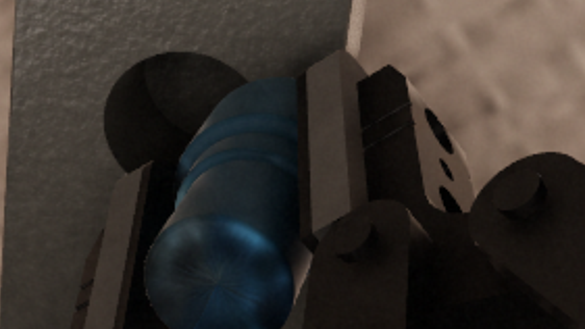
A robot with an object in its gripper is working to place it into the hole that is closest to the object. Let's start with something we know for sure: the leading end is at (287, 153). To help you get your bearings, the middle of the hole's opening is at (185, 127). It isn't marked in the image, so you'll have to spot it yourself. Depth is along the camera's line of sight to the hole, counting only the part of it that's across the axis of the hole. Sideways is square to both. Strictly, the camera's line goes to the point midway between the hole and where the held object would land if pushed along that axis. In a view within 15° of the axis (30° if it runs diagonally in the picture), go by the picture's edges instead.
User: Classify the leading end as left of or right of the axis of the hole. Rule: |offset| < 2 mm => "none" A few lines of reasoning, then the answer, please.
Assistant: Leading end at (287, 153), hole at (185, 127)
Gap along the axis ≈ 11.5 mm
Pushed straight in, it lands at (298, 124)
Its miss has a component of 99.2 px right
Scale that way ≈ 6.51 px/mm
Offset = 99.2 / 6.51 = 15.2 mm
So: Right
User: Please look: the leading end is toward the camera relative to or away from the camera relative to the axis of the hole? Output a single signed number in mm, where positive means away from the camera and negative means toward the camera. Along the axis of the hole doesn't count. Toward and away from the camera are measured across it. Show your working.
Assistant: Leading end at (287, 153), hole at (185, 127)
Gap along the axis ≈ 11.5 mm
Pushed straight in, it lands at (298, 124)
Its miss has a component of 54.7 px toward the camera
Scale that way ≈ 5.95 px/mm
Offset = 54.7 / 5.95 = 9.2 mm
So: -9.2
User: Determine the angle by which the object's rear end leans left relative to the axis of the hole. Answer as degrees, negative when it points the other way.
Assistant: 1
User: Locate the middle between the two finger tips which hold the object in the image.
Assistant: (269, 189)
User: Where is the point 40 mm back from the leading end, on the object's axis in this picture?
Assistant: (229, 279)
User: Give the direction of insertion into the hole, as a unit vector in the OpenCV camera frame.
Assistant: [0.18, -0.28, 0.94]
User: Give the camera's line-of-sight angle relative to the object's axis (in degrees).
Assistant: 23°
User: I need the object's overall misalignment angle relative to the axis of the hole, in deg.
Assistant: 2°
